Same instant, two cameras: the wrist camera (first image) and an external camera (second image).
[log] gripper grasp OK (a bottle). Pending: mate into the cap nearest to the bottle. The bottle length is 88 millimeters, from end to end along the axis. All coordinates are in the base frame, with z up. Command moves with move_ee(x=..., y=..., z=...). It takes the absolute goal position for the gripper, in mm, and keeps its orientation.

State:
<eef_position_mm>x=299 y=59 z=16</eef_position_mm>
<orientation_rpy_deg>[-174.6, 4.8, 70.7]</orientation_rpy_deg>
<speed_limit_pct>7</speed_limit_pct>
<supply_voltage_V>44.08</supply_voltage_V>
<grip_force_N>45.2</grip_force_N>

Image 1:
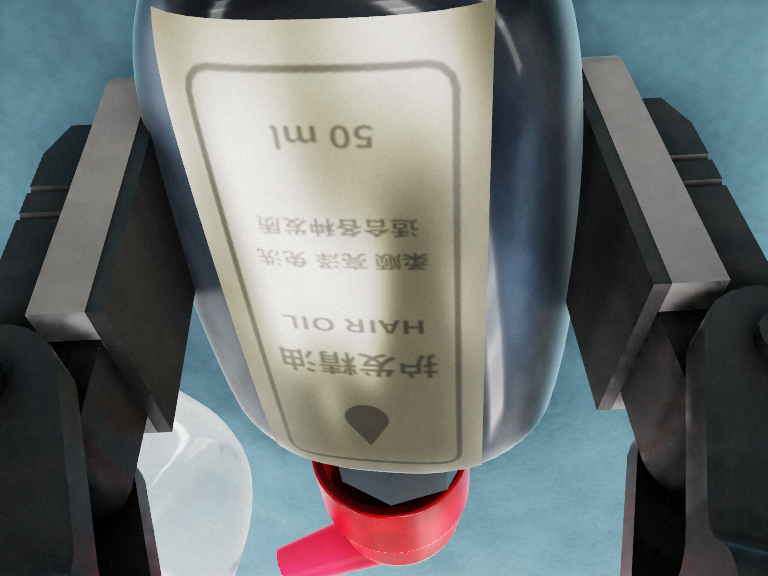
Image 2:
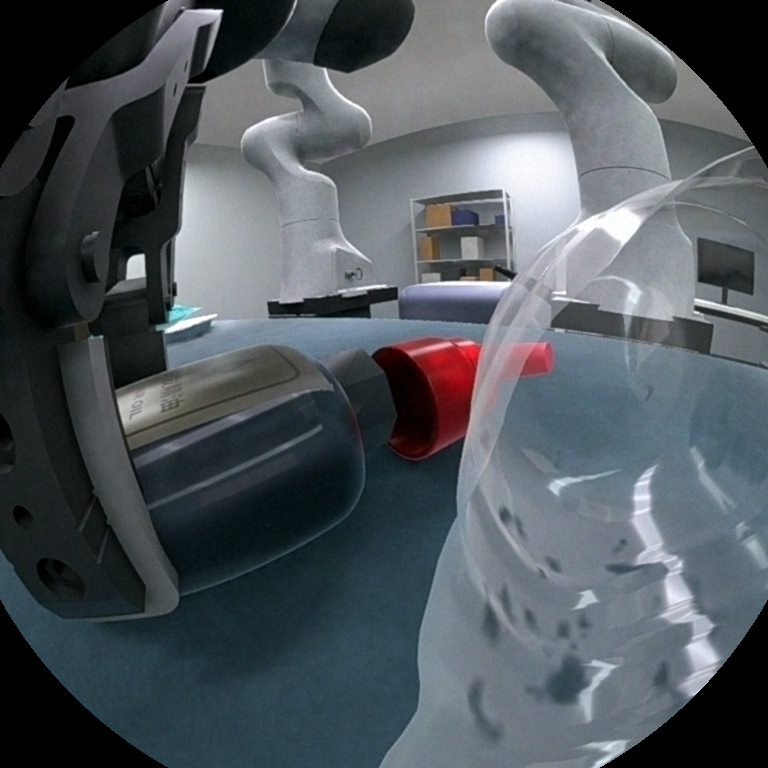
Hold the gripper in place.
move_ee(x=299, y=59, z=16)
